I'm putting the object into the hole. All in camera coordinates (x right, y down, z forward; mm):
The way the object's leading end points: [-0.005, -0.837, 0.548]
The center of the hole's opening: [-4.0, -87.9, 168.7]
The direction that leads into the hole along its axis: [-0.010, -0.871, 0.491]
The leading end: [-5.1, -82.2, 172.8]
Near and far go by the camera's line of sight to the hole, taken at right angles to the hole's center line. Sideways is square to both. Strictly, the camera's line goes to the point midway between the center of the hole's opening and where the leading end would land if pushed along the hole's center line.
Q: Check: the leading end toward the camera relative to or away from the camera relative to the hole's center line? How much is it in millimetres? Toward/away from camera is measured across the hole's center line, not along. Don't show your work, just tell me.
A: Away, 6 mm
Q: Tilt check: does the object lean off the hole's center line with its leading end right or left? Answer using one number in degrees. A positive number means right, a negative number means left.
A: 0
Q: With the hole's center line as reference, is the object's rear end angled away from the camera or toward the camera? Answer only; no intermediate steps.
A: Toward
